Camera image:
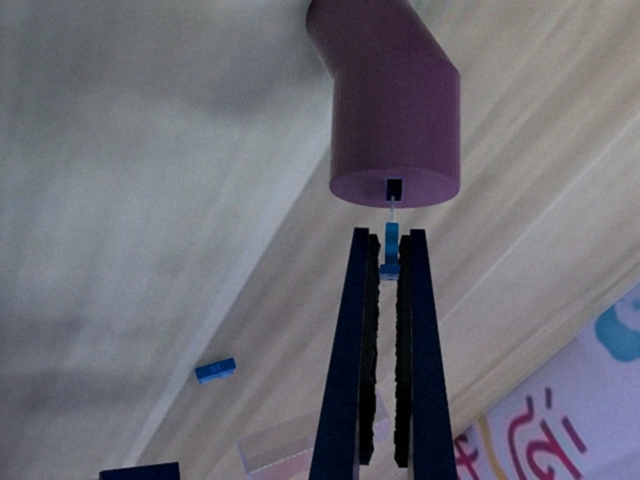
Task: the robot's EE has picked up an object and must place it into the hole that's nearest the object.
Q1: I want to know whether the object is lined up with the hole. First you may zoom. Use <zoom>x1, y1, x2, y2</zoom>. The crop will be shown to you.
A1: <zoom>310, 120, 470, 280</zoom>
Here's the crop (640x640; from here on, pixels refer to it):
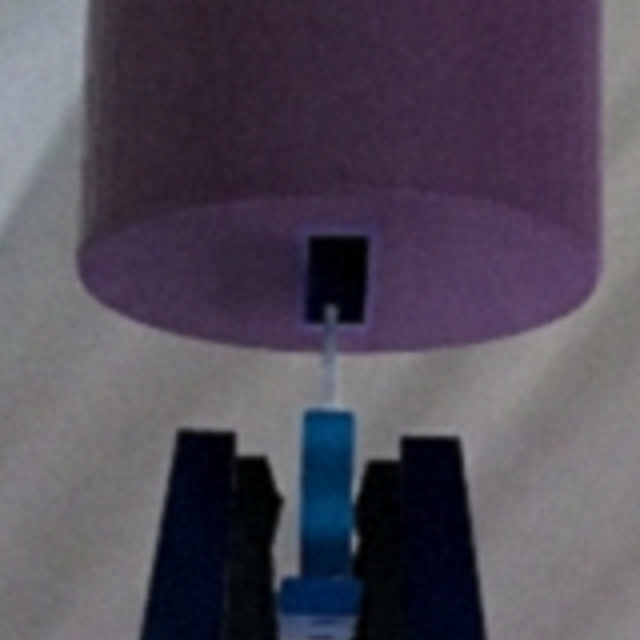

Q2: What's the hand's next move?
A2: Swing the object's back end 5° closer to the camera, pivoting on its leading end. Move the object 4.5 mm farther from the camera. Then slide it straight in.

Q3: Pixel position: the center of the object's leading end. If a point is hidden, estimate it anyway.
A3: (329, 326)

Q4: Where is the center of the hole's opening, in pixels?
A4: (335, 282)

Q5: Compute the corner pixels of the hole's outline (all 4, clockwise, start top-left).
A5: (303, 235), (370, 236), (364, 324), (304, 323)

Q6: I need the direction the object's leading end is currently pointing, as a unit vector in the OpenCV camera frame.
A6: [0.04, -0.99, 0.14]

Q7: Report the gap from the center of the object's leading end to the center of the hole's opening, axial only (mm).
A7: 4.4

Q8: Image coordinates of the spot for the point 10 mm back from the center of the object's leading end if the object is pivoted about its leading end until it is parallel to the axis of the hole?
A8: (325, 483)

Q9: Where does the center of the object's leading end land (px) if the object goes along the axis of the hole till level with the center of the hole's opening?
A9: (331, 259)

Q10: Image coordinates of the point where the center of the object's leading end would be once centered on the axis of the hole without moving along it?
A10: (334, 347)

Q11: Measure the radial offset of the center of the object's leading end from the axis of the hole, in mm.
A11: 4.6
